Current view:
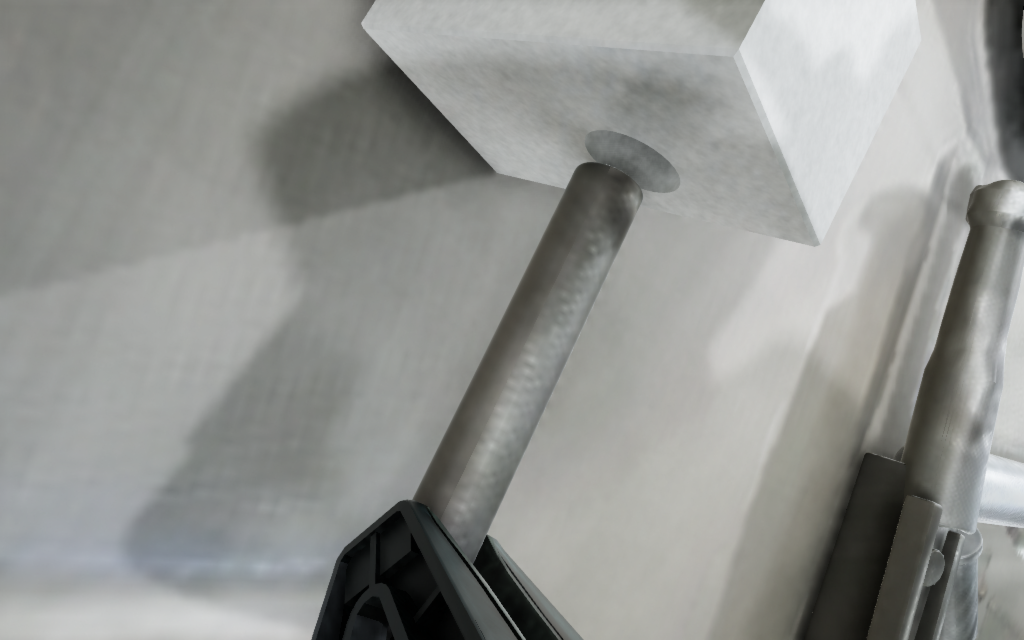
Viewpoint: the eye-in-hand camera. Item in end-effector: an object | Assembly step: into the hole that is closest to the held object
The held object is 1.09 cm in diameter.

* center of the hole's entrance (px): [631, 162]
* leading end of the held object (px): [610, 181]
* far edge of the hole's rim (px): [621, 180]
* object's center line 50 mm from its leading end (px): [459, 495]
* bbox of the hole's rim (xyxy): [584, 130, 680, 192]
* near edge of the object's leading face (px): [618, 166]
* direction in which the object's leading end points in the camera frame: [0.43, -0.88, 0.22]
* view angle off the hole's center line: 67°
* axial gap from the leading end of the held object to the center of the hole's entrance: 3 mm
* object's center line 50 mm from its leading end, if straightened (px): [442, 485]
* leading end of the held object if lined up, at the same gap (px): [621, 180]
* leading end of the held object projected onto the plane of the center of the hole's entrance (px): [620, 163]
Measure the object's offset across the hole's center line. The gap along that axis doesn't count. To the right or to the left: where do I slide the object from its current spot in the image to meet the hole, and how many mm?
To the right, 1 mm
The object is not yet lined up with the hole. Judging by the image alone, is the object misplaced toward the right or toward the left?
Toward the left
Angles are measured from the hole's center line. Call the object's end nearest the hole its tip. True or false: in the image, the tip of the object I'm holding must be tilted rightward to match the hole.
True
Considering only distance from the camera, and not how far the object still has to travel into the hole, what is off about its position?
It is too far from the camera
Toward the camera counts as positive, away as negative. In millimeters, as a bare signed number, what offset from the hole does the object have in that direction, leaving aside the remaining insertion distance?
-2
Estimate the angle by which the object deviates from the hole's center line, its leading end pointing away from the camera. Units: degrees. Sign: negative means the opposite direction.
4
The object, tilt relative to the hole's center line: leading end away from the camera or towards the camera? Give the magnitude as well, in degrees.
away, 4°
